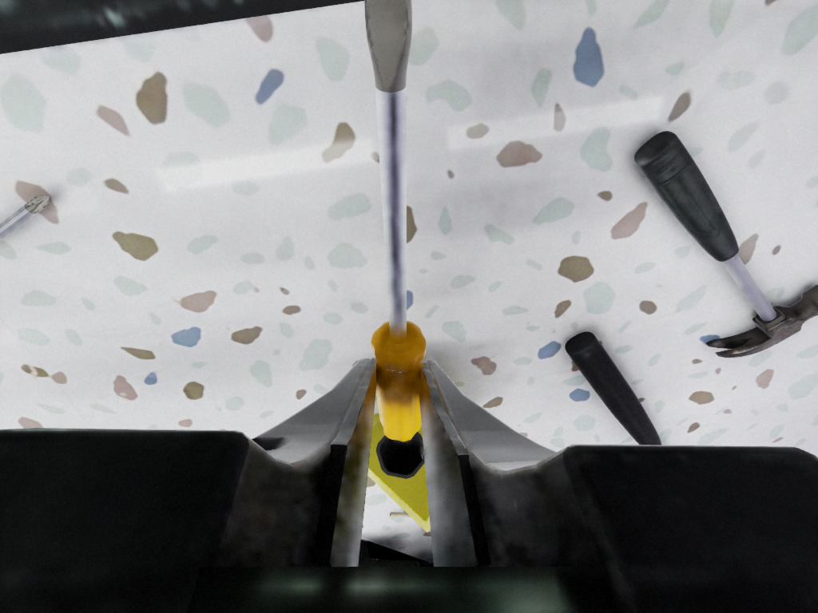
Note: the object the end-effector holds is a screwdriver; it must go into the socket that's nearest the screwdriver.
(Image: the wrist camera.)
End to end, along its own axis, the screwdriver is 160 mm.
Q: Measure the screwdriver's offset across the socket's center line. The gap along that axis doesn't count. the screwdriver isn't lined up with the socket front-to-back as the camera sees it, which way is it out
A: back, away from the camera
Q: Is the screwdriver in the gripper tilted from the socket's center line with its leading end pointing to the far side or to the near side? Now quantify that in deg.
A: 3° to the near side
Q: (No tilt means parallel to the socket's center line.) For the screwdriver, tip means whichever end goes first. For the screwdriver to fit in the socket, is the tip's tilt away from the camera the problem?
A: No
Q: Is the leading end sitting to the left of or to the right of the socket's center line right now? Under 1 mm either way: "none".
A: Right
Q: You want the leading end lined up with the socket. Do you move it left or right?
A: Left
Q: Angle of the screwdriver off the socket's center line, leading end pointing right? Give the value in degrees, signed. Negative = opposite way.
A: -4
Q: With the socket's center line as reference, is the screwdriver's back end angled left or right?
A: Right
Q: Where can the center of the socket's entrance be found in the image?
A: (401, 451)
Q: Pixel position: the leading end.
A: (400, 423)
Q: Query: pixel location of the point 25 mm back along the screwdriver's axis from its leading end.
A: (400, 398)
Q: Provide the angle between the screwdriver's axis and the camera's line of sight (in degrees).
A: 22
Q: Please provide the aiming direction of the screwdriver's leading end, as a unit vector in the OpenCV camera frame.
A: [-0.01, 0.61, 0.79]
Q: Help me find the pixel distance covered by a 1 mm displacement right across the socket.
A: 2.0
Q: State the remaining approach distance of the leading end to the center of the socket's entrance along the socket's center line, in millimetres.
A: Unclear from nearly end-on: probably 22 to 45 mm. A look from the side would settle it.
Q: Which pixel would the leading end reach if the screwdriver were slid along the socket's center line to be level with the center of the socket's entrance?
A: (405, 444)
